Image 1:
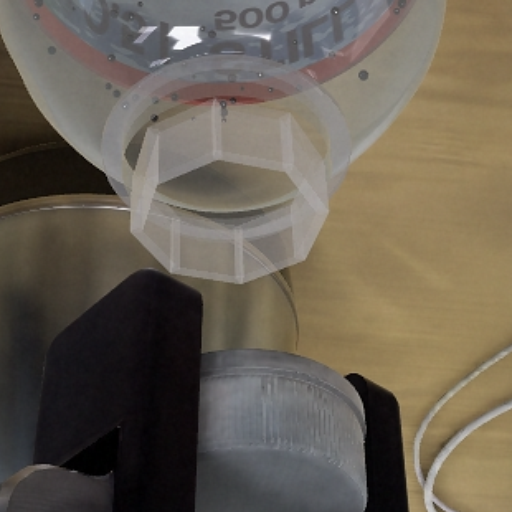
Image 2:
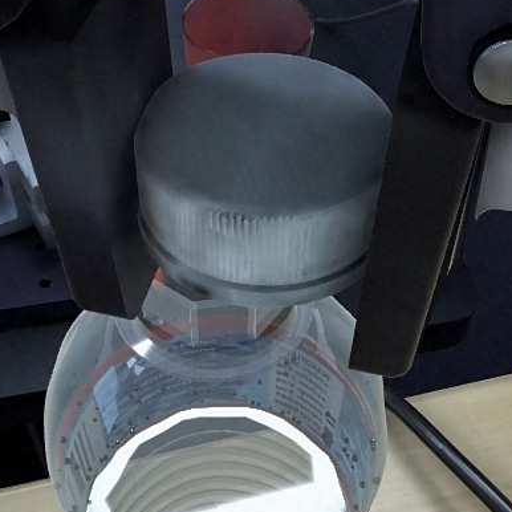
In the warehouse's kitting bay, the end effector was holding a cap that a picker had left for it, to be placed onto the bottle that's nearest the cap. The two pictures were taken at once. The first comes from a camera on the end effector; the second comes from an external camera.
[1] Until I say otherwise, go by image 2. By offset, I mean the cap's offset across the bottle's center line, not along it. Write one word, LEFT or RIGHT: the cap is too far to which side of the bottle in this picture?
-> RIGHT

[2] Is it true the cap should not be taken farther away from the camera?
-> No

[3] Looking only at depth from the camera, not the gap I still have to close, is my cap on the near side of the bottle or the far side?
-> It's on the near side.

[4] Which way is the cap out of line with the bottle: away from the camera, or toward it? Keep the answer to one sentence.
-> It is out of line toward the camera.
